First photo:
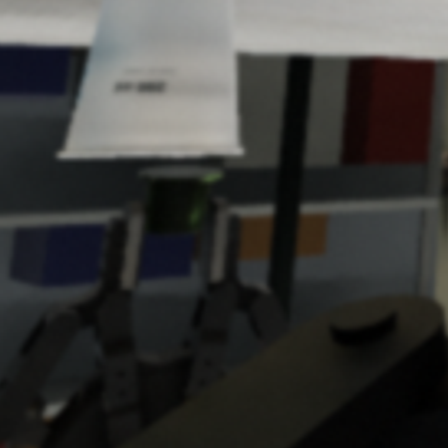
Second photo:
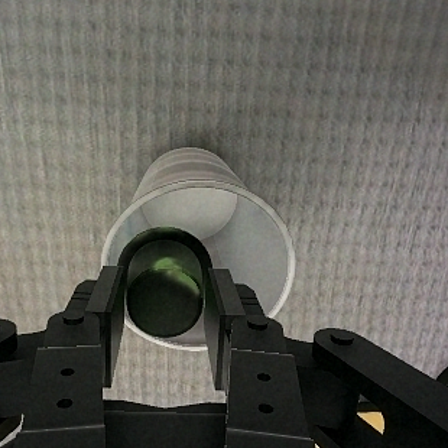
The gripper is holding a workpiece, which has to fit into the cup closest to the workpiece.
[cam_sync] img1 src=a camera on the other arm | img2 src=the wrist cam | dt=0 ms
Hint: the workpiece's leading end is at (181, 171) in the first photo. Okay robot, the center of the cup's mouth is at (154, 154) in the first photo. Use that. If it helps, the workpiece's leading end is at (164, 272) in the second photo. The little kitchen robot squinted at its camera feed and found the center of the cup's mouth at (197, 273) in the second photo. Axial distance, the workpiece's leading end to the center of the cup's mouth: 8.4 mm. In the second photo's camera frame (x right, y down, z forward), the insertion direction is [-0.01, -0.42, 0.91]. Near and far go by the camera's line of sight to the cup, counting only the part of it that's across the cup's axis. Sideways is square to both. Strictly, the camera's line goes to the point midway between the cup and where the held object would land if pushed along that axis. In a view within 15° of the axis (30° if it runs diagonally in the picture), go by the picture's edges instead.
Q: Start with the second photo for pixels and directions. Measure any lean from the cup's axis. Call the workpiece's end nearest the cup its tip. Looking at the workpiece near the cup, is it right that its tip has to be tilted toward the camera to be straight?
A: Yes
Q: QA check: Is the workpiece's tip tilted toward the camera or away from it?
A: The tip is tilted 10° away from the camera.
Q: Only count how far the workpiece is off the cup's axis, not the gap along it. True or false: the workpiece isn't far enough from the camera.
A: True
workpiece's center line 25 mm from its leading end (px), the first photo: (174, 223)
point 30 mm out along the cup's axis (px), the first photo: (146, 219)
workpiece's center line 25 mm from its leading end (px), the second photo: (164, 300)
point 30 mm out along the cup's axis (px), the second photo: (203, 319)
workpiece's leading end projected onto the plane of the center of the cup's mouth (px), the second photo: (164, 261)
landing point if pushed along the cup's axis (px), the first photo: (183, 154)
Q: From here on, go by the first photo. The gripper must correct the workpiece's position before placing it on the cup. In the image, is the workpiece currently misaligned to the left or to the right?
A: To the right
